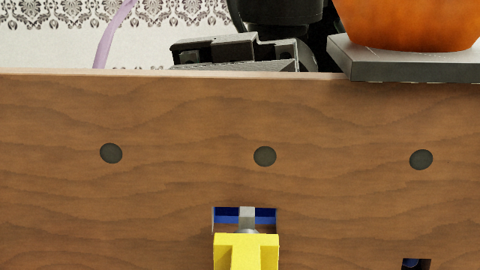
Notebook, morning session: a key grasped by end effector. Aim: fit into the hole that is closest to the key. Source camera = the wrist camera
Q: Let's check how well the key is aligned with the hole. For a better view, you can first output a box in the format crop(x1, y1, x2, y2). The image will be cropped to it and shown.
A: crop(190, 130, 330, 270)
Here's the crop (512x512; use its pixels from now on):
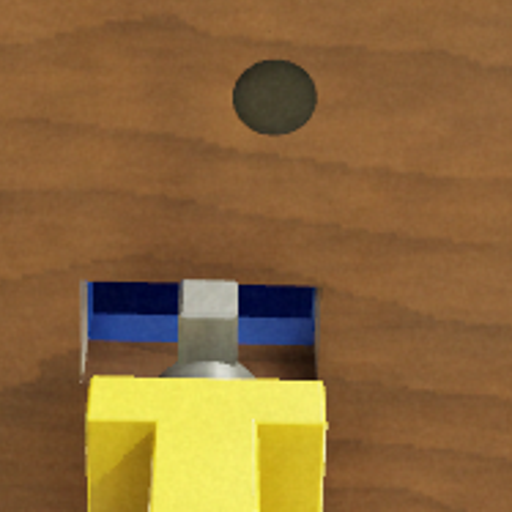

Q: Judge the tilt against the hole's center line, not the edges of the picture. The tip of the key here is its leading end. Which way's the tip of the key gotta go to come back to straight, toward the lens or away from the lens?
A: Away

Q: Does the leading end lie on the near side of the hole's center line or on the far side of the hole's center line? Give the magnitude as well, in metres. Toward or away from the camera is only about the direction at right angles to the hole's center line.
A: 0.0021 m to the near side

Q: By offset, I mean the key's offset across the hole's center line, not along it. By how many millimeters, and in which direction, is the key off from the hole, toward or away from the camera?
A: 2.1 mm toward the camera
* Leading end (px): (207, 368)
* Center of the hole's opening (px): (200, 335)
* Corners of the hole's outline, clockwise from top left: (81, 282), (321, 287), (316, 387), (82, 381)
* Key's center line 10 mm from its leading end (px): (205, 468)
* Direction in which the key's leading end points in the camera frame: [0.02, -0.48, 0.88]
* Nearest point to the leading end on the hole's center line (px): (198, 393)
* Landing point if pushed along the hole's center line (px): (209, 311)
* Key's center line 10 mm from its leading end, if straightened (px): (205, 457)
